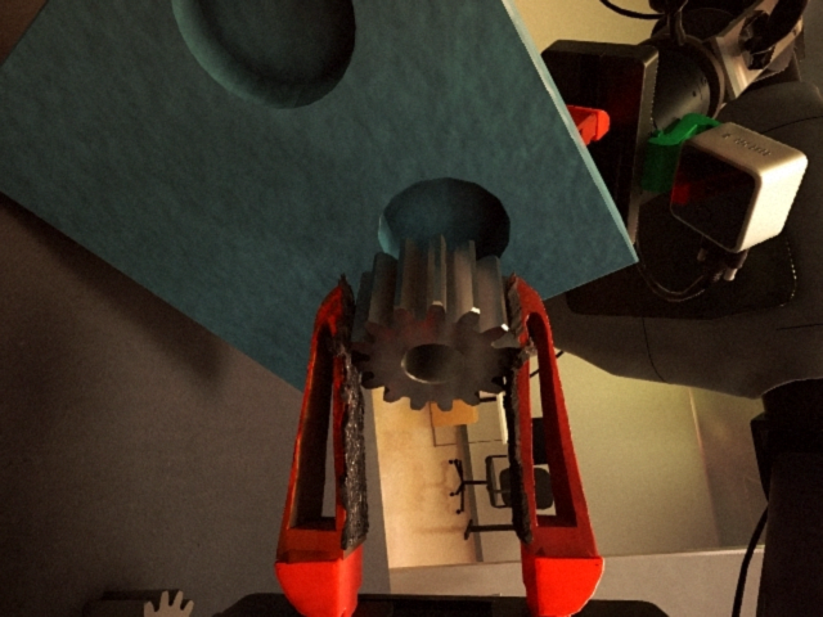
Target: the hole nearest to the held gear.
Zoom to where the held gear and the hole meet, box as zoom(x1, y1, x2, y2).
zoom(290, 40, 630, 380)
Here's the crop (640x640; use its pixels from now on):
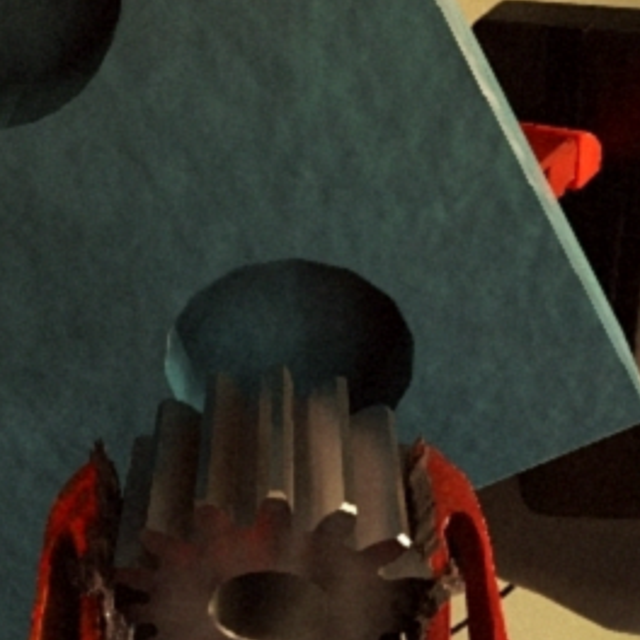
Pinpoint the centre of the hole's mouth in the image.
(288,367)
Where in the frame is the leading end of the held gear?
(271,477)
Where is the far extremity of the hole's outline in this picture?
(287,457)
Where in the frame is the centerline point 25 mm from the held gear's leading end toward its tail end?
(269,608)
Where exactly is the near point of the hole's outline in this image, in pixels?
(290,258)
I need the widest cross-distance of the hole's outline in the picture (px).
250 px
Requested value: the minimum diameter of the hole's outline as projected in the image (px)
197 px
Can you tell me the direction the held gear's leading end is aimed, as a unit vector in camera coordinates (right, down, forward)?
[0.04, -0.71, 0.71]
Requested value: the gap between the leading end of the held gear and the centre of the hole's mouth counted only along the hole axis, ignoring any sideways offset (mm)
29.8 mm
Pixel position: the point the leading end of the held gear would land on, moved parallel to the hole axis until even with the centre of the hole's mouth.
(274,354)
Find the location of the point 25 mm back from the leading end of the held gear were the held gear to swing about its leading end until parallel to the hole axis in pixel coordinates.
(268,612)
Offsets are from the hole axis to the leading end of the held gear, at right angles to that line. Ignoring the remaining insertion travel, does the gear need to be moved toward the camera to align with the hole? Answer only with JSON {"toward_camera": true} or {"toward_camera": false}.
{"toward_camera": false}
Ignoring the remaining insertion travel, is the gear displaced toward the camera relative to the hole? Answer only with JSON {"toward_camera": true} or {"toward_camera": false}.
{"toward_camera": true}
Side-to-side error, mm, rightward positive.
-2.6 mm
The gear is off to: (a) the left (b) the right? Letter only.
a
